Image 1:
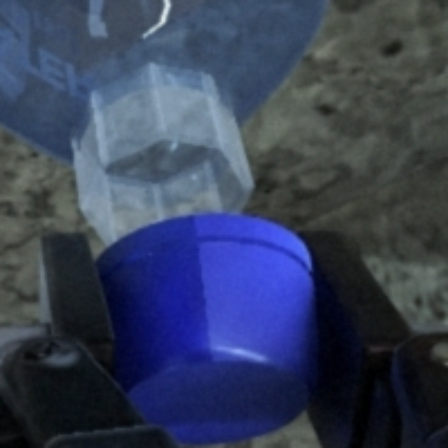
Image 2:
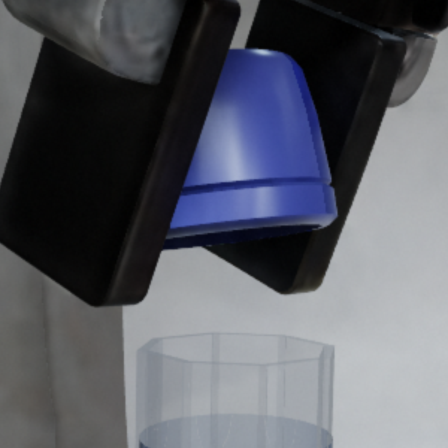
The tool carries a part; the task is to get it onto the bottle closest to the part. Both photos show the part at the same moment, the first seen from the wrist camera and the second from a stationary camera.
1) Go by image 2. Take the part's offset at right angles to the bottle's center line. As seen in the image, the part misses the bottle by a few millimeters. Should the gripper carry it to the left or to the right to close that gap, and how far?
To the right, 3.3 mm
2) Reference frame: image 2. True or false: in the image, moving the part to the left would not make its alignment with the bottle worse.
False
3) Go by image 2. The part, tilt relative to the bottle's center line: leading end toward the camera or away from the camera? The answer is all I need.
toward
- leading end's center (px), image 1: (196, 272)
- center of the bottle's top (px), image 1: (166, 198)
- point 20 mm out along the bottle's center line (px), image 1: (184, 292)
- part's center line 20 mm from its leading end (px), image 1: (211, 395)
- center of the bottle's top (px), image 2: (238, 347)
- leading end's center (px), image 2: (215, 239)
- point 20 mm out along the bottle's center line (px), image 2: (242, 192)
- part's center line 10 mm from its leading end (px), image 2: (205, 161)
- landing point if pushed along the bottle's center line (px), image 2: (212, 348)
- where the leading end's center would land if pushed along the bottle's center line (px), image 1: (182, 208)
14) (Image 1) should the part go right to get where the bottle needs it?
no
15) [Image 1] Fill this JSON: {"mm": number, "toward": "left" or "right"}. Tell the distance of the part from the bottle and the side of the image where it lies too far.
{"mm": 2.1, "toward": "right"}
